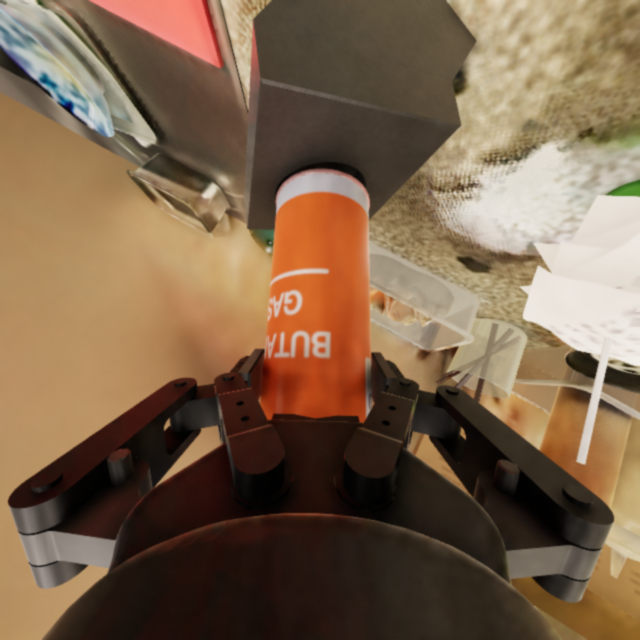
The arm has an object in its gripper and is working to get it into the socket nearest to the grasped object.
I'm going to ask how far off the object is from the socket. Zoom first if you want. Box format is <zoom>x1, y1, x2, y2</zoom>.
<zoom>100, 60, 470, 430</zoom>
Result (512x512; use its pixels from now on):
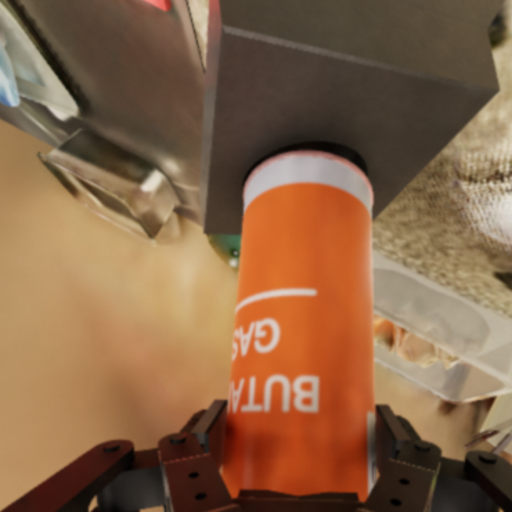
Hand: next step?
Tilt the object's rear end 9 degrees right and 9 degrees to the far side, pivoting on its leading end. Shift the object 0.6 mm left and 5.1 mm to the far side. Then push it straight in.
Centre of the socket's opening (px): (305, 188)
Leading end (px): (308, 201)
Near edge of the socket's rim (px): (298, 142)
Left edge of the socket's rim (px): (243, 199)
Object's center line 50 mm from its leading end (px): (305, 291)
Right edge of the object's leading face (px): (372, 198)
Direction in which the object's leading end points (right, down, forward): [0.03, -0.97, 0.24]
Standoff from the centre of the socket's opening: 10.7 mm
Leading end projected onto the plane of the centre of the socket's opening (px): (305, 182)
